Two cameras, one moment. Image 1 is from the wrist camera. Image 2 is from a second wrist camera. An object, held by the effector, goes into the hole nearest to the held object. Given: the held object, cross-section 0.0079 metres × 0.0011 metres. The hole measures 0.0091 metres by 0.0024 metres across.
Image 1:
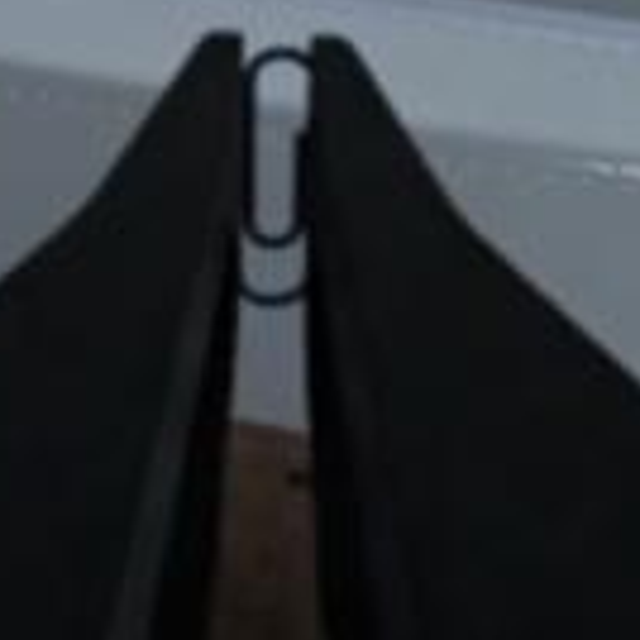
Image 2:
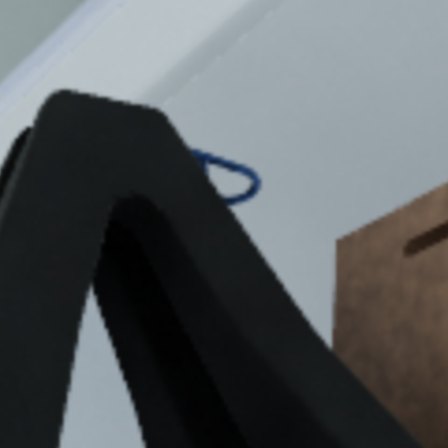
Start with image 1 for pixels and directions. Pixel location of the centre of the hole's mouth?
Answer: [330, 485]
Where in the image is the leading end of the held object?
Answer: [272, 305]
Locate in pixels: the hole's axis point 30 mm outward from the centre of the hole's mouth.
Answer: [402, 259]
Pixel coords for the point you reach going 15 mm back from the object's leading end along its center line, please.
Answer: [274, 176]
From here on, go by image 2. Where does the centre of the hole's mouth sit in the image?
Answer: [430, 237]
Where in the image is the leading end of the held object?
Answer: [256, 193]
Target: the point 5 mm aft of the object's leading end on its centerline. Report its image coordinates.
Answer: [220, 181]
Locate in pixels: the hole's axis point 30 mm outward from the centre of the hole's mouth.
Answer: [245, 143]
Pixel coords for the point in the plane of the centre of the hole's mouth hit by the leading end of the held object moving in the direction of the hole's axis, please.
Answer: [374, 251]
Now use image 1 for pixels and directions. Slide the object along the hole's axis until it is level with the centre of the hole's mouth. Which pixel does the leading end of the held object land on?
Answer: [235, 451]
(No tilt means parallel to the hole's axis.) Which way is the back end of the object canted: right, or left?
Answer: It's canted left.
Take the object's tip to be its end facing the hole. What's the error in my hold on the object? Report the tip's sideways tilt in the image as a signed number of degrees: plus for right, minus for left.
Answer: 10°
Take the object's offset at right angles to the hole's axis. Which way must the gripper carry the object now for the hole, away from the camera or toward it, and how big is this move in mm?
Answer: Toward the camera, 1.1 mm.
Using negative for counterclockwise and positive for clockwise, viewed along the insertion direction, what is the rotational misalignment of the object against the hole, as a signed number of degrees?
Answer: -7°
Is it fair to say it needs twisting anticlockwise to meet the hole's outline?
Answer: No
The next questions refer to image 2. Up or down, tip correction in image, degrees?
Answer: Down 8°
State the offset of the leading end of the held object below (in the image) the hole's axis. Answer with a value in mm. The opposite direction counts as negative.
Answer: +4.6
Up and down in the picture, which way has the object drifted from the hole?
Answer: Down
